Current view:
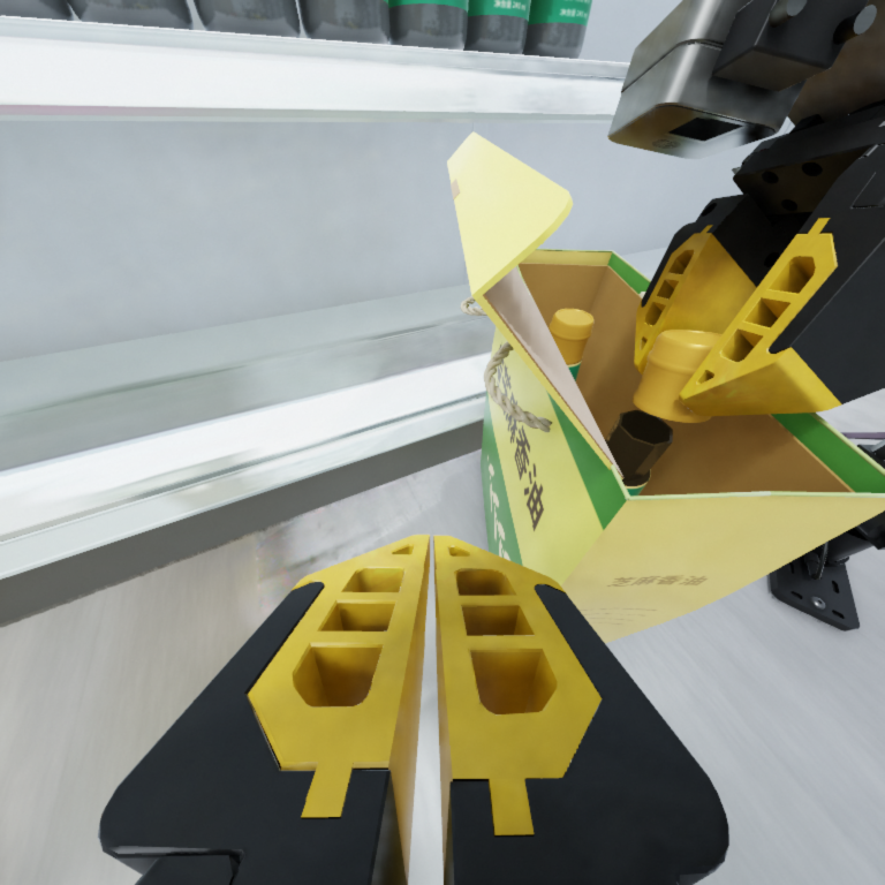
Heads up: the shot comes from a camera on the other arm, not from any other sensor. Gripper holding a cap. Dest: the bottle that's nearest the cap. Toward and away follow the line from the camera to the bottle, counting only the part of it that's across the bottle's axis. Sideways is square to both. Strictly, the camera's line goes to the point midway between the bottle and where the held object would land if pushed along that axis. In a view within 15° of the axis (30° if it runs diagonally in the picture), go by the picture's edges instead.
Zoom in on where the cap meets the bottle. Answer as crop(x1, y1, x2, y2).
crop(570, 300, 770, 500)
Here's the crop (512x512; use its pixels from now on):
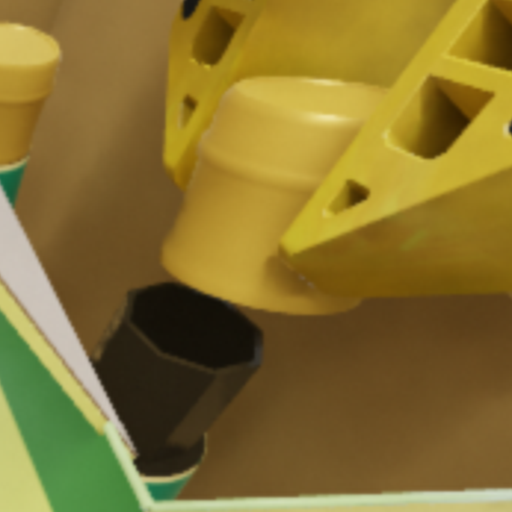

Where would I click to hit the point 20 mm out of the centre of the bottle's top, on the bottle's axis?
x=244, y=250

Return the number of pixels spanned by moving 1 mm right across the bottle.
5.4

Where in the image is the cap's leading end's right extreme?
x=362, y=300

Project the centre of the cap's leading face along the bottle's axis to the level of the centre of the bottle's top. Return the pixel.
x=217, y=326

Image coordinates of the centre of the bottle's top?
x=193, y=325

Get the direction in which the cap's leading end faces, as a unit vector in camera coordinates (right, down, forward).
[0.00, 0.84, 0.54]

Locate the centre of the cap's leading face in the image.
x=255, y=273

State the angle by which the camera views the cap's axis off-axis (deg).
69

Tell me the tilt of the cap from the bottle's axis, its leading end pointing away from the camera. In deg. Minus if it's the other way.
-10

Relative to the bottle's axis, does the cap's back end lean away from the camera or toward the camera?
Away

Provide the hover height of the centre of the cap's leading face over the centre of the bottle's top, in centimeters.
1.5
